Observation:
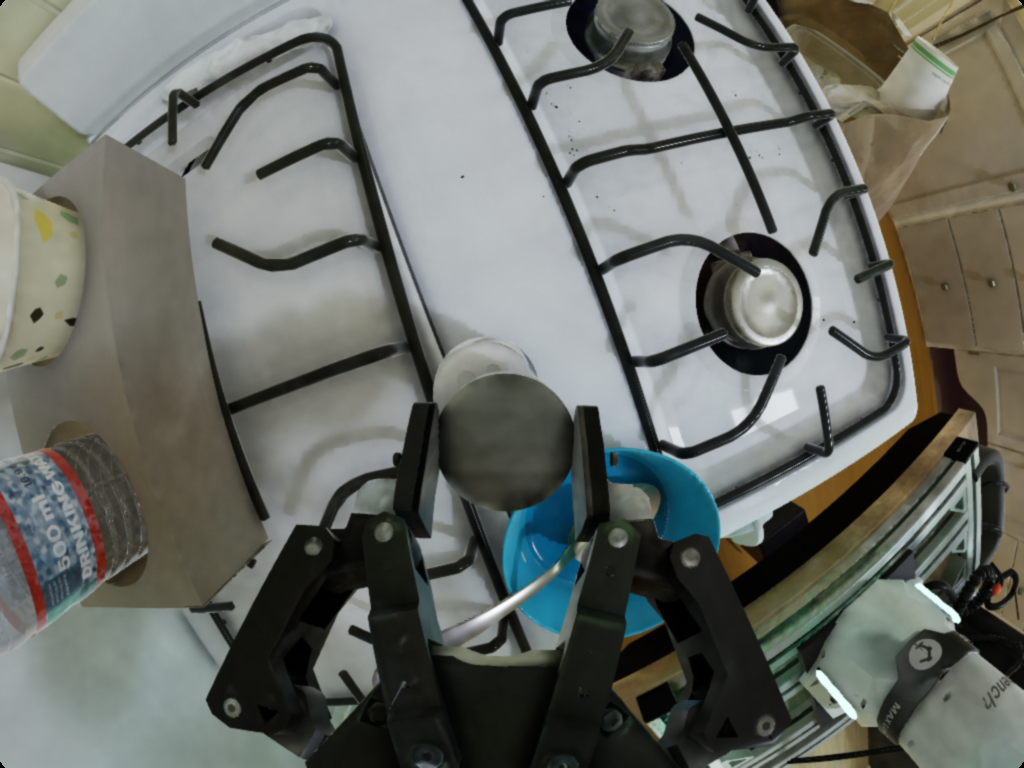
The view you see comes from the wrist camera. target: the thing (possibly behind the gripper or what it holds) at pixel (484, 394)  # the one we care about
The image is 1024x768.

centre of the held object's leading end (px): [505, 436]
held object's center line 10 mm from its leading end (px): [505, 442]

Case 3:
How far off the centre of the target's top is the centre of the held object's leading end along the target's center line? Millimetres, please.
Can't tell exactly when looking along the axis: about 0 to 17 mm. A look from the side would help.
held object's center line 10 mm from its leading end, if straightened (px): [505, 443]
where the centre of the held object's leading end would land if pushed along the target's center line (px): [505, 427]

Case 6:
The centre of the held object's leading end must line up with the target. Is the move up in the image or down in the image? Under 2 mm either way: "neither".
up

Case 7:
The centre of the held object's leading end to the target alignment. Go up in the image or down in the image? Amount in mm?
12.5 mm up

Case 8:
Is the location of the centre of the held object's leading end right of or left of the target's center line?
right

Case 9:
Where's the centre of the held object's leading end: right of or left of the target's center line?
right

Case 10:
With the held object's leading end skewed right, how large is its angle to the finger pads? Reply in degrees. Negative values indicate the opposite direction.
-1.0
